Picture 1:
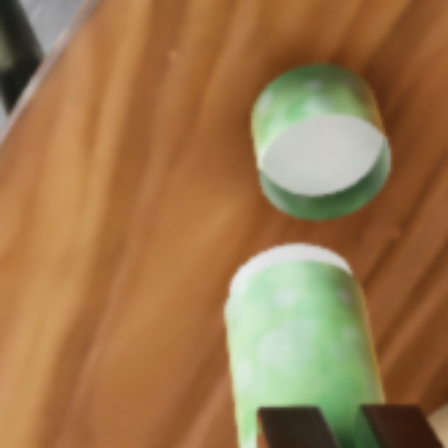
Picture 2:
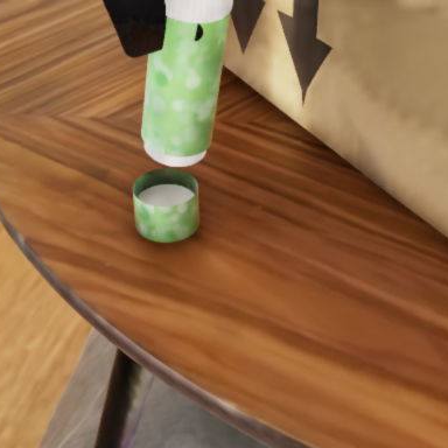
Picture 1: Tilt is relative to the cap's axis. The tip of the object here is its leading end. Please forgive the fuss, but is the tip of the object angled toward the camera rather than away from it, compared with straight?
Yes
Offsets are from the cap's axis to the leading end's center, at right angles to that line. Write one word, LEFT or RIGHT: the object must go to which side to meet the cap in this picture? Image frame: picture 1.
RIGHT
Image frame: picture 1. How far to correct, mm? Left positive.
-7.6 mm
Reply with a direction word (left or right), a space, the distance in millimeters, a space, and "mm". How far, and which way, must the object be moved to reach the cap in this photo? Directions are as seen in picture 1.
right 7.6 mm
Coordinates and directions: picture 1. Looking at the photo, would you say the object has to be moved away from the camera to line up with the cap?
No
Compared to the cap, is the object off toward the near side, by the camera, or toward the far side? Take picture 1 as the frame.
Toward the far side, 3.8 mm.
